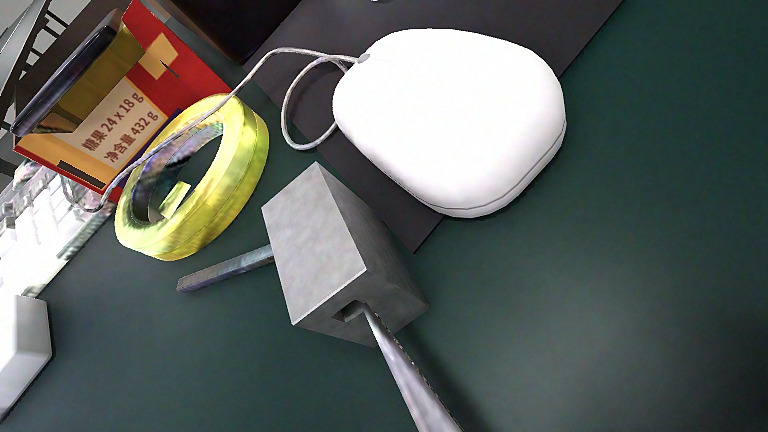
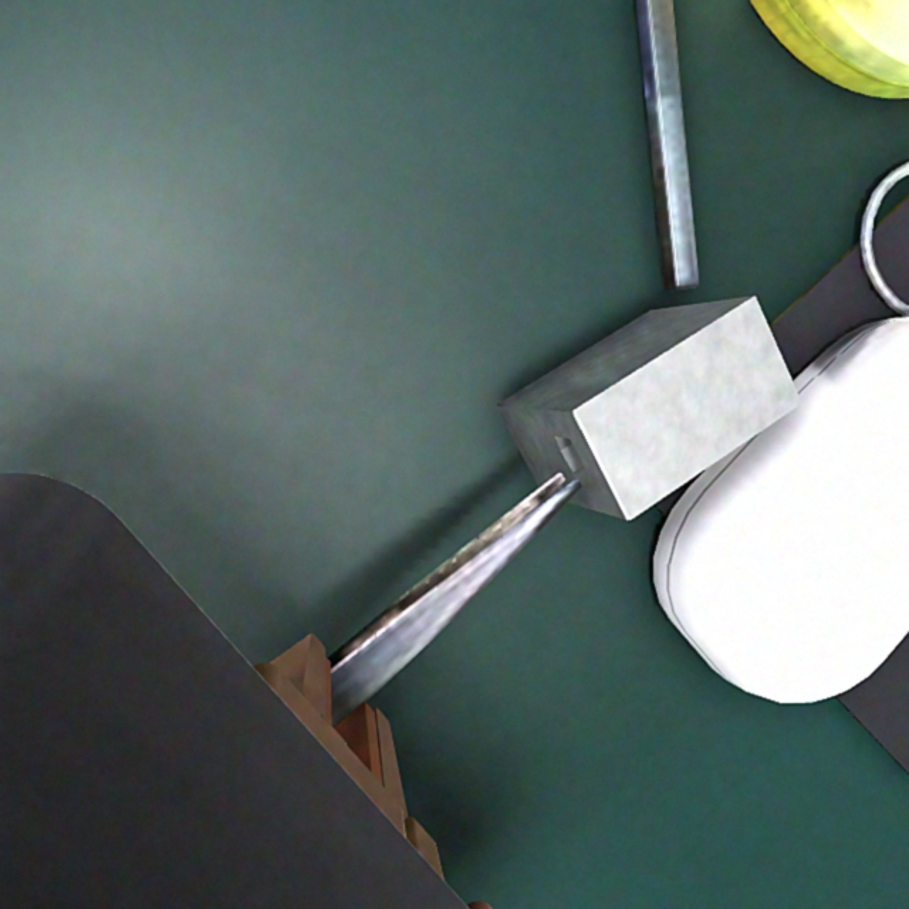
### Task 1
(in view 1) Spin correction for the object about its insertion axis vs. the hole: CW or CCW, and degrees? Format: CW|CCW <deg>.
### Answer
CCW 12
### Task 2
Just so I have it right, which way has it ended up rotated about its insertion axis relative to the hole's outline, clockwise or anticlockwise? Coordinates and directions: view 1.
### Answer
Clockwise
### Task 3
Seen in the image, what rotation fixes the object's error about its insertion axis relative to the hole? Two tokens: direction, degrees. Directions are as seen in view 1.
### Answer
anticlockwise 12
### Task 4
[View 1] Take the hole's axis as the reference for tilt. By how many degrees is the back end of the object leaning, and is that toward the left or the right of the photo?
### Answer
6°, toward the right.
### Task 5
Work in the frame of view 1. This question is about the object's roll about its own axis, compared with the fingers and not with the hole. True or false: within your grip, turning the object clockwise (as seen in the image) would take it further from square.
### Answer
True
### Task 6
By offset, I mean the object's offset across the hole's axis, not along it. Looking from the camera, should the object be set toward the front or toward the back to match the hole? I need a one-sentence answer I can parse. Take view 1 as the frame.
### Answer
It should be set toward the back.
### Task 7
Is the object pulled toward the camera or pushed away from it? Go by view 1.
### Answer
pulled
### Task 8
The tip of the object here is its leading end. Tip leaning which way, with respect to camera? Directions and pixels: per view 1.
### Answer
Away from the camera.
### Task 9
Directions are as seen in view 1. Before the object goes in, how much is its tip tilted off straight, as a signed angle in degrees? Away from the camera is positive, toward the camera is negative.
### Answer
+6°
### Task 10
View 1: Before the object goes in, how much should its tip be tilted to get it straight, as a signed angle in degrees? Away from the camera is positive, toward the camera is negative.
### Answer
-6°
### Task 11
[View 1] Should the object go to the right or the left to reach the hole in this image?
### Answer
The left
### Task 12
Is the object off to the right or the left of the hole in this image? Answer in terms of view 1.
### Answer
The right
